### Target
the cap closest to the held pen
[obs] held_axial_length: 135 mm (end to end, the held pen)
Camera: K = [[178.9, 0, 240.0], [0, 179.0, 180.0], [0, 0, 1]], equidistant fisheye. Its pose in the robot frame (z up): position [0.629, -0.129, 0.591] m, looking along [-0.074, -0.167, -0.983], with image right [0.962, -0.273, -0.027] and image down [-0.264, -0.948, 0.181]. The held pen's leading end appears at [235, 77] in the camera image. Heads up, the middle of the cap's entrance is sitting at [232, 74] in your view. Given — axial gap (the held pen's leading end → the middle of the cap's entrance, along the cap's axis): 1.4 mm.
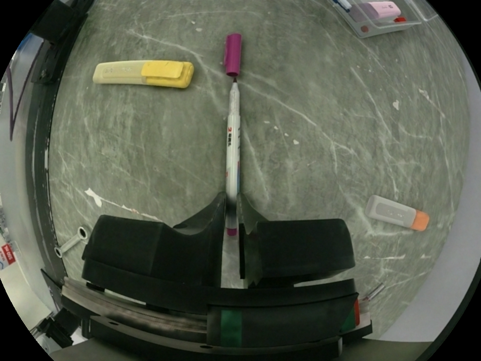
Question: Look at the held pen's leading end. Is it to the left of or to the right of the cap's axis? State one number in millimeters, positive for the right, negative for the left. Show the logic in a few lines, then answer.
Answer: Leading end at [235, 77], cap at [232, 74]
Gap along the axis ≈ 1.4 mm
Pushed straight in, it lands at [235, 76]
Its miss has a component of 2.8 px to the right
Scale that way ≈ 1.19 px/mm
Offset = 2.8 / 1.19 = 2.4 mm
So: 2.4
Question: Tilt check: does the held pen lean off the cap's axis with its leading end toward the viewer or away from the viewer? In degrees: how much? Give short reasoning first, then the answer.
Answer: If it were straight, the held pen would be seen about 68° from end-on
It's seen about 64° from end-on
Its rear end leans 68 - 64 = 4° toward the viewer, so its leading end points away from the viewer
So: 4° away
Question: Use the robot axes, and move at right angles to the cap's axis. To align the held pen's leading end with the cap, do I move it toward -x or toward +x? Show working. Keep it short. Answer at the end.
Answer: Move to the right ≈ -2.4 mm, along [0.95, -0.31, -0.08]
Move away from the viewer ≈ -4.4 mm, along [-0.08, 0.03, -1.00]
x: -2.4 × 0.95 + -4.4 × -0.08 = -1.9 mm
So: -x
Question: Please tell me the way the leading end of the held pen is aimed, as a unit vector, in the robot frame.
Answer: [0.29, 0.95, -0.06]
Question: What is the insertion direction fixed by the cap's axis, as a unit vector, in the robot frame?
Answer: [0.31, 0.95, 0.00]
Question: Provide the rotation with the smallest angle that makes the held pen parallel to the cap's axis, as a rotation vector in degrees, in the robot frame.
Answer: [4, -1, -1]
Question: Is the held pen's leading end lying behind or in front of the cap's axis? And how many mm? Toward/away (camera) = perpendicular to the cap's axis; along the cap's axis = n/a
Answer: Unclear from this view: somewhere between 0.0 mm and 9.0 mm behind. I'd look again from closer, or from another side.
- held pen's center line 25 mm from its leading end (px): [234, 104]
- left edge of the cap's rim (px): [226, 74]
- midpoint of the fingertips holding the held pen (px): [232, 190]
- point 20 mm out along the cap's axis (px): [231, 96]
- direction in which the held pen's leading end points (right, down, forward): [0.02, -0.99, -0.12]
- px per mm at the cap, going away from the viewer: 0.4
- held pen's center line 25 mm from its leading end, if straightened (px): [233, 104]
